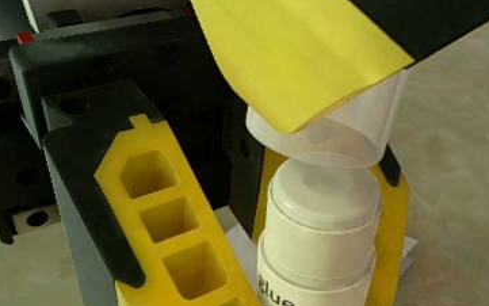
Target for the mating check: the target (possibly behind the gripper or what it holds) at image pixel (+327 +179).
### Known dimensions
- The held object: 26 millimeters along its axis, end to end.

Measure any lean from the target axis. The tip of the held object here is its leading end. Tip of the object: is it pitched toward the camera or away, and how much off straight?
Toward, 14.0°
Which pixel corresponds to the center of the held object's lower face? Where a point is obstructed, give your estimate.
[315, 137]
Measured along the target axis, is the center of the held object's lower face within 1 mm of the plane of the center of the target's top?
no
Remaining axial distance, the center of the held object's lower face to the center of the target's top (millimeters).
8 mm
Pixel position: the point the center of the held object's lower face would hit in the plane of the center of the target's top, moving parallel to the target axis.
[311, 171]
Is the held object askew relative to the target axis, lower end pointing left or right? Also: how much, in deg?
6.9° left
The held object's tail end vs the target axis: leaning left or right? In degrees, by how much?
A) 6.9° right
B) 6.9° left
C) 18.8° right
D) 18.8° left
A
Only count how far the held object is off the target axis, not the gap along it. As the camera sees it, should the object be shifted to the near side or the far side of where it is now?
the near side
